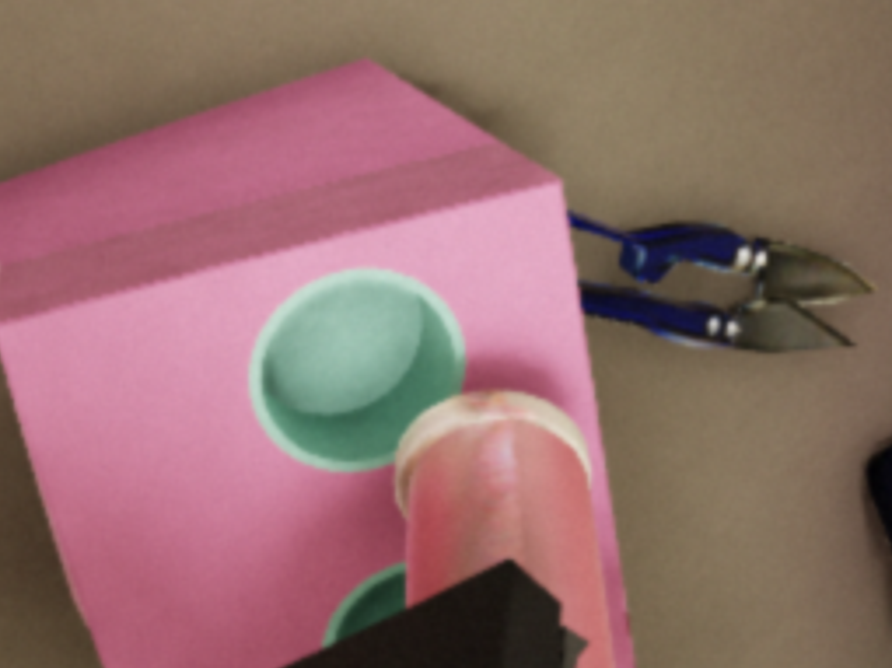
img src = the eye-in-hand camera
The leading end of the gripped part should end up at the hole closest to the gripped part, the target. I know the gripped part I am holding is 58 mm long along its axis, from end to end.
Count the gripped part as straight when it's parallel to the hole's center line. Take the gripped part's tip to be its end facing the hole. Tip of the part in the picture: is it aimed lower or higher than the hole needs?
higher

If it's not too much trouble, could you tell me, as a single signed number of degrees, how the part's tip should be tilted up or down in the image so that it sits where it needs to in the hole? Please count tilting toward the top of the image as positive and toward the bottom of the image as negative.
-15°

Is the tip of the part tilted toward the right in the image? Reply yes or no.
yes

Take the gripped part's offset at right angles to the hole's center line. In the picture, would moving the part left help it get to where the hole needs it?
Yes

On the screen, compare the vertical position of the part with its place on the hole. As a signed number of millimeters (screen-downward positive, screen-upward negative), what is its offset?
+6.4 mm

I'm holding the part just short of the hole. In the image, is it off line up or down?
down
